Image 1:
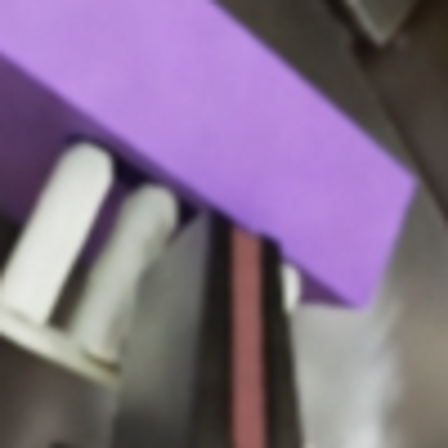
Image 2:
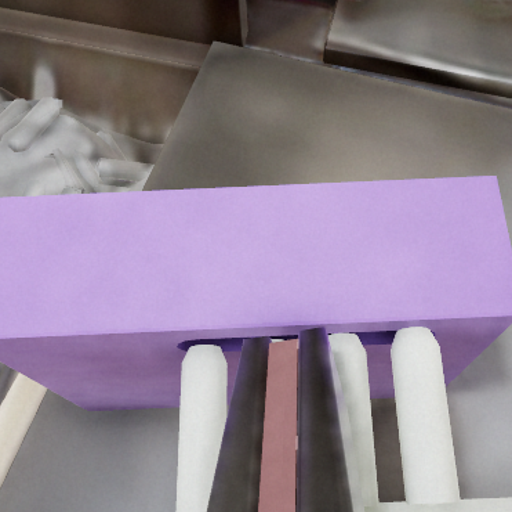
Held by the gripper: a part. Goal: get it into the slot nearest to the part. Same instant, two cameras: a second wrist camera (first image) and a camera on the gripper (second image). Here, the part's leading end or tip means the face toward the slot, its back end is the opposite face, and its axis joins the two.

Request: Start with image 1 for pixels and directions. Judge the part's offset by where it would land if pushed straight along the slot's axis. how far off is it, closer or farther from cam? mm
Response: closer, 3.1 mm
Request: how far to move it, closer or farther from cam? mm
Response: farther, 3.1 mm
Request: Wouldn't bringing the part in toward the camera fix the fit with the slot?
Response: No
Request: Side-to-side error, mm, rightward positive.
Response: 2.0 mm
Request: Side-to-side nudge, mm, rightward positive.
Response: -2.0 mm
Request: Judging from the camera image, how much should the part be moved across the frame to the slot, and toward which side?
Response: 2.0 mm toward the left
